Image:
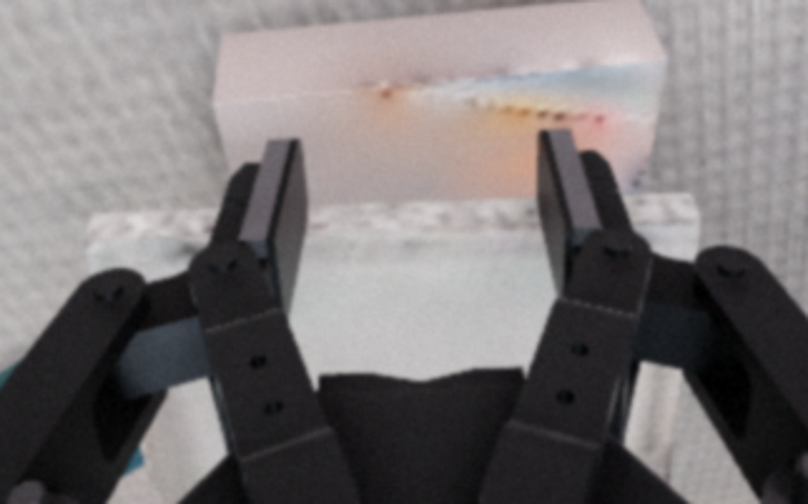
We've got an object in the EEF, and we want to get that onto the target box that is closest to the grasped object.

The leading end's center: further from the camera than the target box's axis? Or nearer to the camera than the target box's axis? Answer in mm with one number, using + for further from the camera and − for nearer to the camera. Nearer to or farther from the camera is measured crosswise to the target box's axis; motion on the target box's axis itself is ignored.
4
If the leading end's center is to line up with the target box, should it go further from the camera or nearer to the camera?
nearer
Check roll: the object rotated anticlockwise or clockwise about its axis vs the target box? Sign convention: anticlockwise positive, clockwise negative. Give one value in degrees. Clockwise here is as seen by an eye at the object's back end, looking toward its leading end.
-1
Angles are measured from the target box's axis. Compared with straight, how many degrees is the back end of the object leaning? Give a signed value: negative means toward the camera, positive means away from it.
-8°
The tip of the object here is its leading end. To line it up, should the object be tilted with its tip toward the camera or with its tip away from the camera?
Tilt it 8° with its tip toward the camera.
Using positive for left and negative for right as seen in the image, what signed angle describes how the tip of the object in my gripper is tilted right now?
-4°
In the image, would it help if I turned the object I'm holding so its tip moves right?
No
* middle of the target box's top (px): (447, 200)
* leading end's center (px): (406, 348)
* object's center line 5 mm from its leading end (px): (406, 364)
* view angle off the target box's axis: 49°
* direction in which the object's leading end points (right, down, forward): [-0.02, -0.51, 0.86]
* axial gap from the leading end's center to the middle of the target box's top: 45 mm
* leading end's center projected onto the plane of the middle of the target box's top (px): (394, 214)
